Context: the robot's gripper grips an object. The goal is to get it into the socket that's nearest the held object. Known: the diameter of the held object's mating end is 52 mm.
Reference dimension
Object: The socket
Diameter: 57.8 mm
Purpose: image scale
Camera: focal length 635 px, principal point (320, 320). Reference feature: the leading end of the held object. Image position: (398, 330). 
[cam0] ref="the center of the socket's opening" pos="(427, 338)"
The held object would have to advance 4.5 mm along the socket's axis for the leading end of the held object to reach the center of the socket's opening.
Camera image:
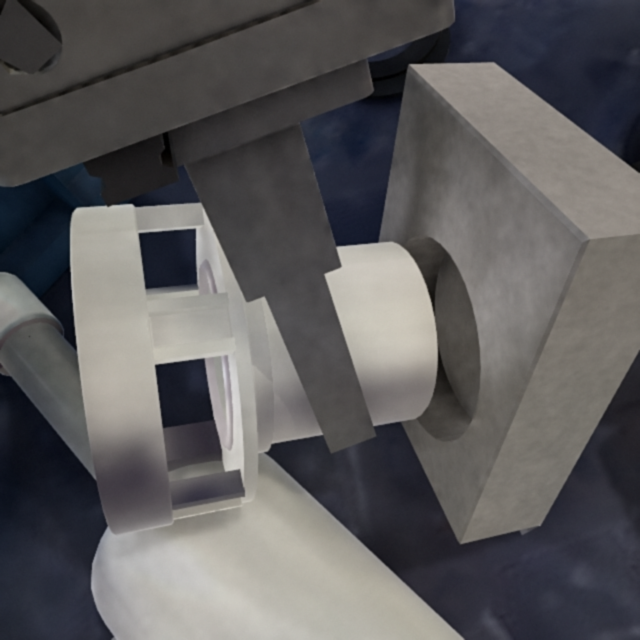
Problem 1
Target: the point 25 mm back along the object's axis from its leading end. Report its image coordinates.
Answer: (316, 341)
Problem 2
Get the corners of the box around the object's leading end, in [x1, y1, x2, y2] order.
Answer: [367, 242, 438, 418]
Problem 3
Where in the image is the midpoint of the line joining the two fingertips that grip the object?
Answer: (321, 359)
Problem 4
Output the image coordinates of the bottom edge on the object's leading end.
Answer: (410, 418)
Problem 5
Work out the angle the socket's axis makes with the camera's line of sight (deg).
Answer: 66
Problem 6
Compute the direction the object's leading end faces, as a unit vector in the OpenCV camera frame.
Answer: [0.96, -0.12, 0.26]
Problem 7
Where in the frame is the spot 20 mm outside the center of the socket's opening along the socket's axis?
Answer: (360, 348)
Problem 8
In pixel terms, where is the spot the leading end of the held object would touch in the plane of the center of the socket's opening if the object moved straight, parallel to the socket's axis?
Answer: (412, 328)
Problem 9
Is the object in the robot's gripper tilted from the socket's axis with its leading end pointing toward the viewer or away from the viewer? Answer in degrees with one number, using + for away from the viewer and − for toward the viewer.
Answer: 0
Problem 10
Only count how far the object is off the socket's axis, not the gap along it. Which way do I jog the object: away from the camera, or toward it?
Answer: toward
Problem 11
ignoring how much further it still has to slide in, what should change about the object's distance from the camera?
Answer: make it closer
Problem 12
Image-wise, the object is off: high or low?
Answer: High
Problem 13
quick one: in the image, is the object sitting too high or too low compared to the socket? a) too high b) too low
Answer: a
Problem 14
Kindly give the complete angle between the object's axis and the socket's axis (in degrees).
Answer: 0
